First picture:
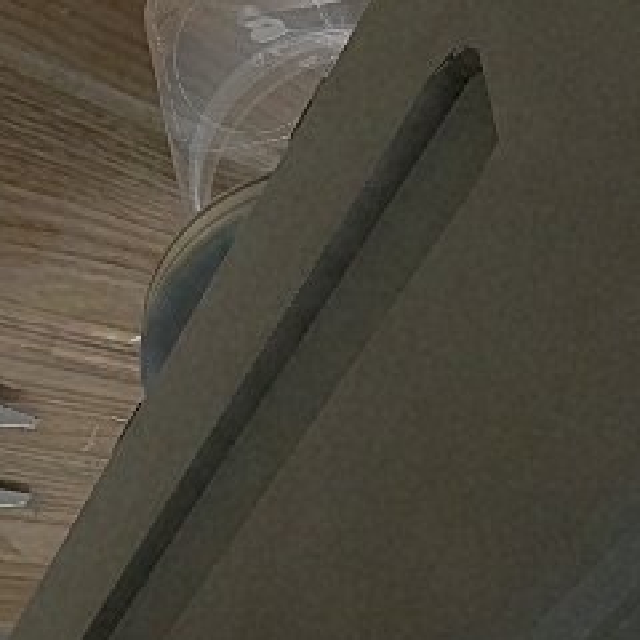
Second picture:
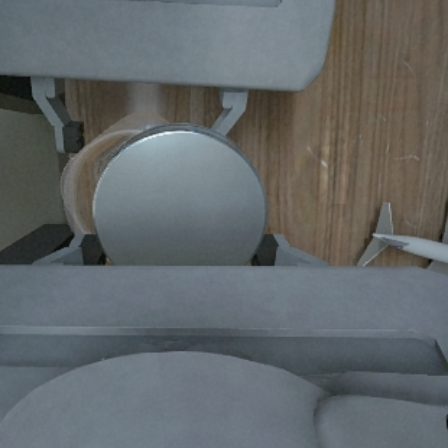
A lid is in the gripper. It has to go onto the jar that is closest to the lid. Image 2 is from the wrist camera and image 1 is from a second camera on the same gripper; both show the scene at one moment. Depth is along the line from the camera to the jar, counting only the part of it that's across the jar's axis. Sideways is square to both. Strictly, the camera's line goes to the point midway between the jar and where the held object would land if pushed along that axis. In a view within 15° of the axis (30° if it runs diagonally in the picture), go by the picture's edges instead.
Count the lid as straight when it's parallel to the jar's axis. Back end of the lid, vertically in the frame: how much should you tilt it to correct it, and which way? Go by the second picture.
9°, up
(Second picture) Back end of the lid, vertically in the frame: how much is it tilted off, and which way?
9°, down
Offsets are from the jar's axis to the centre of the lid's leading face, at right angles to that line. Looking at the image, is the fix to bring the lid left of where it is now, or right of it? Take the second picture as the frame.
The fix is to bring it left.
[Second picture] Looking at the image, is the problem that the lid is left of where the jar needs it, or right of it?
It's right of it.
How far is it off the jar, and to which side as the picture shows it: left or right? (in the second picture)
27.0 mm to the right
